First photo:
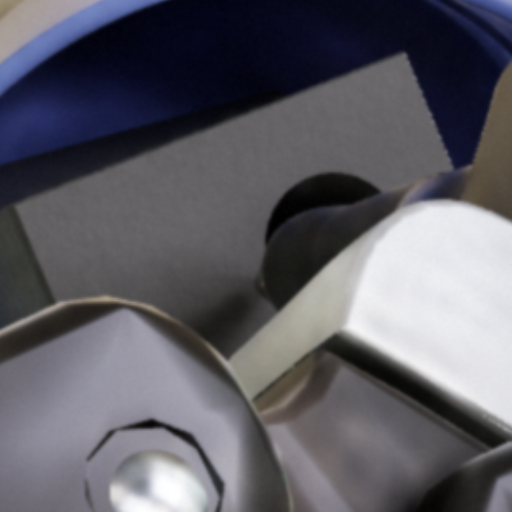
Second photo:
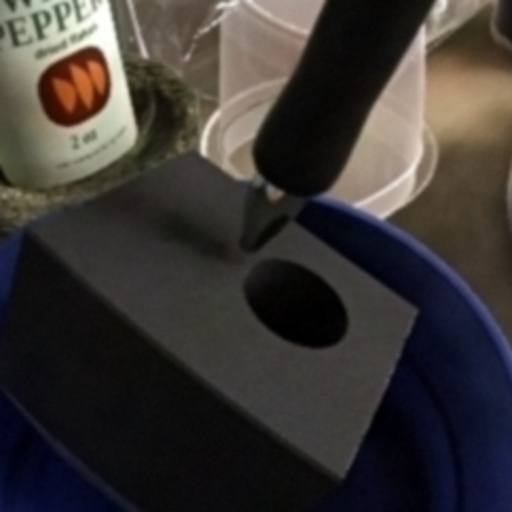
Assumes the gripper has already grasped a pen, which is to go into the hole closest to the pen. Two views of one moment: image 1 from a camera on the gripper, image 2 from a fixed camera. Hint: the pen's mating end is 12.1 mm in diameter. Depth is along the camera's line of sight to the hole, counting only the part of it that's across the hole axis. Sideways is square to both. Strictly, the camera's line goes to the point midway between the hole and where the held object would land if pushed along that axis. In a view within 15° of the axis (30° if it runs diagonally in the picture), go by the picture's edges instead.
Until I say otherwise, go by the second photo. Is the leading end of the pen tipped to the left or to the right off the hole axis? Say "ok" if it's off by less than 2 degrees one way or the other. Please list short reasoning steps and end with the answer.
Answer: Leading end at [247, 247]
30 mm back along its center line: [344, 68]
If it were straight, that would be at [350, 70]
The difference has a component of 6.2 px to the left
At about 8.33 px/mm, that's 6.2 / 8.33 = 0.7 mm
Its back end leans asin(0.7 / 30) = 1° that way, so its leading end points to the right
So: ok
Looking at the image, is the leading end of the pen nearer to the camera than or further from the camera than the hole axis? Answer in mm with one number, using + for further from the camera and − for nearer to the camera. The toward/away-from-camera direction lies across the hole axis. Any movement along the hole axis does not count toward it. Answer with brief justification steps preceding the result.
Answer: The second photo: leading end at [247, 247], hole at [297, 301]
The first photo: leading end at [266, 282], hole at [337, 249]
Let g be the gap along the axis, d the offset away from the second photo's camera, and s the offset to the right in the second photo
s ≈ -10.2 mm
In the second photo it looks 2.2 mm out along the axis: 0.79 g + 0.61 d + 0.05 s = 2.2
In the first photo it looks 1.1 mm across the axis (down is positive): -0.98 d - 0.2 s = 1.1
Solving: g = 2.7 mm, d = 1.0 mm
So: 1.0
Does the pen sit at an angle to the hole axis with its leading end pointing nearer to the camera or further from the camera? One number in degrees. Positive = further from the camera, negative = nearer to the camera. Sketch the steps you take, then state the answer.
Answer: Leading end at [247, 247]
30 mm back along its center line: [344, 68]
If it were straight, that would be at [350, 70]
The difference has a component of 1.7 px nearer to the camera
At about 2.32 px/mm, that's 1.7 / 2.32 = 0.7 mm
Its back end leans asin(0.7 / 30) = 1° that way, so its leading end points further from the camera
So: 1
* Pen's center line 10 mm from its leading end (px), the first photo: [299, 275]
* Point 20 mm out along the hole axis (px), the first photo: [413, 224]
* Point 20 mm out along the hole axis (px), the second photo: [369, 197]
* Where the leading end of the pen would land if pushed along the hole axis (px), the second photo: [240, 260]
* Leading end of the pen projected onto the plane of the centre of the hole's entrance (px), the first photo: [258, 285]
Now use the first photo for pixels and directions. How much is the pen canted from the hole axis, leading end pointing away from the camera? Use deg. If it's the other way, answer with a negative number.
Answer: 1
